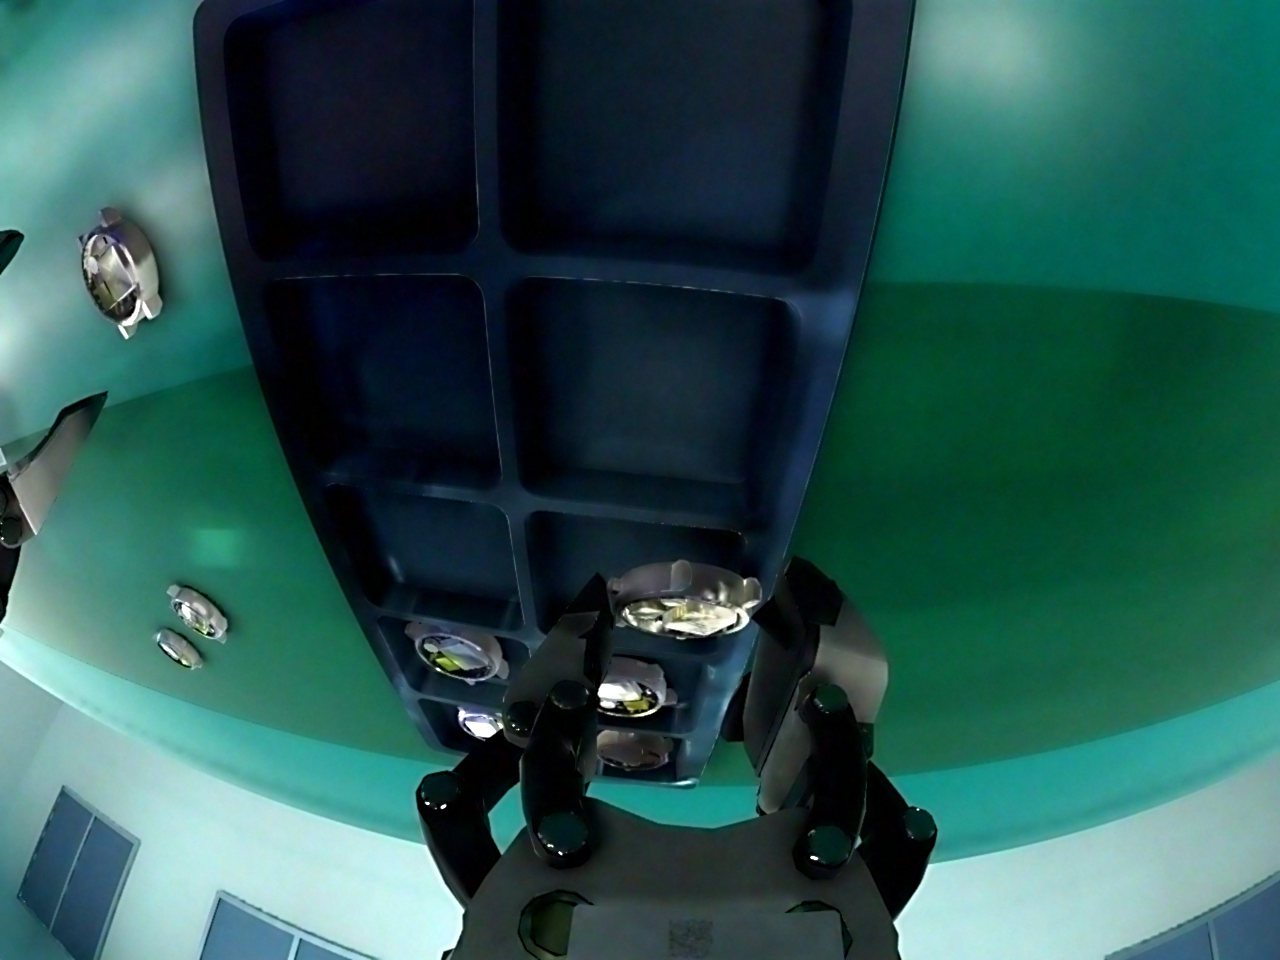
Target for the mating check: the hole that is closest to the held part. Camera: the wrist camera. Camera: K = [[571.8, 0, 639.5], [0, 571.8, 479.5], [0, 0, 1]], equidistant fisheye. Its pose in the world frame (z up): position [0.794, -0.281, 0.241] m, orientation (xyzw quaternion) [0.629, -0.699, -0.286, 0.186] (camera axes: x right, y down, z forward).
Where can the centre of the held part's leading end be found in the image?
[684, 585]

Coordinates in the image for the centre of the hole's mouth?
[631, 593]

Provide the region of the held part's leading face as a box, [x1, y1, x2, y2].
[619, 558, 749, 607]

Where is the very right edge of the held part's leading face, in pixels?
[749, 590]

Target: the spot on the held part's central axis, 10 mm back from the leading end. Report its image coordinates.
[682, 619]

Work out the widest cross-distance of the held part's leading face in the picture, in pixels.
131

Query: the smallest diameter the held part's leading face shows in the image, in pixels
48

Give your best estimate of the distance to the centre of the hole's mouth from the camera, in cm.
17.8 cm

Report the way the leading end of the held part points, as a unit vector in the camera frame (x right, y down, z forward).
[0.09, -0.85, 0.53]

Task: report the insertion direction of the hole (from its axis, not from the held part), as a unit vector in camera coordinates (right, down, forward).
[0.10, -0.63, 0.77]

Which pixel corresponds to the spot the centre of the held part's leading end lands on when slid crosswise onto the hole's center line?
[627, 618]

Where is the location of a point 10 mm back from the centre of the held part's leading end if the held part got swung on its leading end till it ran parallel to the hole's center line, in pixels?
[682, 614]

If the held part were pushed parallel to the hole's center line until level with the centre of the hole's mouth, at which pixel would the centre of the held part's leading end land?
[686, 559]

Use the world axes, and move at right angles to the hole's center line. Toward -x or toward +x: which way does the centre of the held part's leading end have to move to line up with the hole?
-x

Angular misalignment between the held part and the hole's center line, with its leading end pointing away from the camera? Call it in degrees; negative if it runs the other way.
-18

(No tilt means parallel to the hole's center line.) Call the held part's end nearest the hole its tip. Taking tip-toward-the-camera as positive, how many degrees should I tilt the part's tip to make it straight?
-18 degrees

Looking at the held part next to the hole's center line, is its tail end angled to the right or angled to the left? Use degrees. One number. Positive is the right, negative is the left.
1

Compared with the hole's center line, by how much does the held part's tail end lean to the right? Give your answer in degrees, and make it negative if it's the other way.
1

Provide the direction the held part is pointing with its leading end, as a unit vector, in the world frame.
[0.31, -0.04, -0.95]

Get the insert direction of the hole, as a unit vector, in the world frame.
[0.00, 0.00, -1.00]

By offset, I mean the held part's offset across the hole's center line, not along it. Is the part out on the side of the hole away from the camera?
No

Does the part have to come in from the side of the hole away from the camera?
No

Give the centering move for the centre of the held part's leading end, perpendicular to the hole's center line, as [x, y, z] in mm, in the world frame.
[-14.6, 18.2, 0.0]
